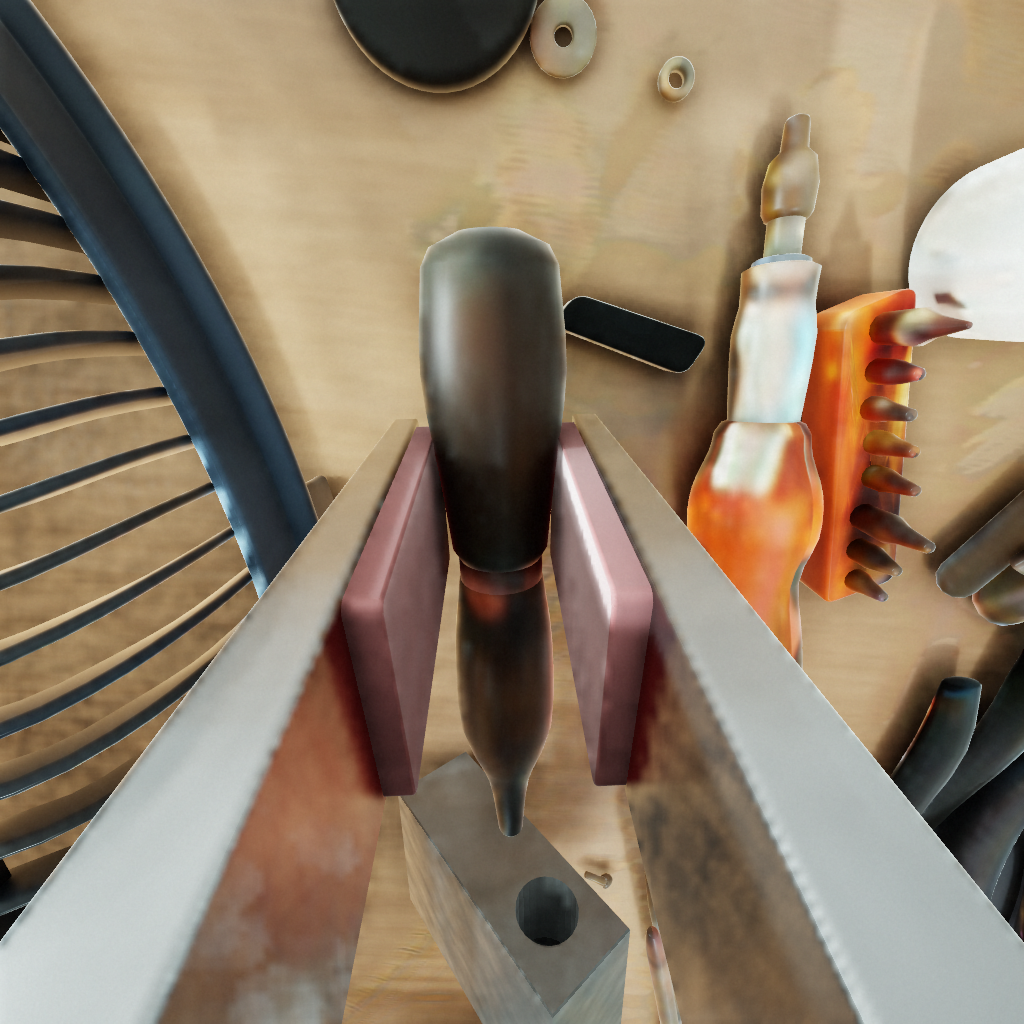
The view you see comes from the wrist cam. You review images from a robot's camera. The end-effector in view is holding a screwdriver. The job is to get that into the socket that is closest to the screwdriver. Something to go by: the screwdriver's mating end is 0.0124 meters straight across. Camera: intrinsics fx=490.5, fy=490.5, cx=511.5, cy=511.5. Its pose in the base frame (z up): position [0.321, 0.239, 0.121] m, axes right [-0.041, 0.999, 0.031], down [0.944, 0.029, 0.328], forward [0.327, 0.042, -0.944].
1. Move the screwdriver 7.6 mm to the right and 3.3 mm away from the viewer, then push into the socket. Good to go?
No. Tilt the screwdriver's rear end 2 deg away from the viewer, pivoting on its leading end. Then make that move, and slide it straight in.

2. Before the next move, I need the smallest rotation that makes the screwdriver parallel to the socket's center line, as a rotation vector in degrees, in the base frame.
[0, -2, -1]

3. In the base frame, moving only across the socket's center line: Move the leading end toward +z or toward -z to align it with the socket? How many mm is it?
2.9 mm -z

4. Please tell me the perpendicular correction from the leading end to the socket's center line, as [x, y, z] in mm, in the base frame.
[-0.4, 7.8, -2.9]

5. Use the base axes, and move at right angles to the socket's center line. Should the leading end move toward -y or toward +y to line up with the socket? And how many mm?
7.8 mm +y
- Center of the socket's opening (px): (546, 909)
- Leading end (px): (510, 828)
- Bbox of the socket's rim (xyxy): [515, 876, 578, 946]
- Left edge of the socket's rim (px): (515, 908)
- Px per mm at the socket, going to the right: 4.5
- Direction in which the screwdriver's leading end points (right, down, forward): [0.02, 0.93, 0.36]
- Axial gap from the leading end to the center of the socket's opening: 28.7 mm
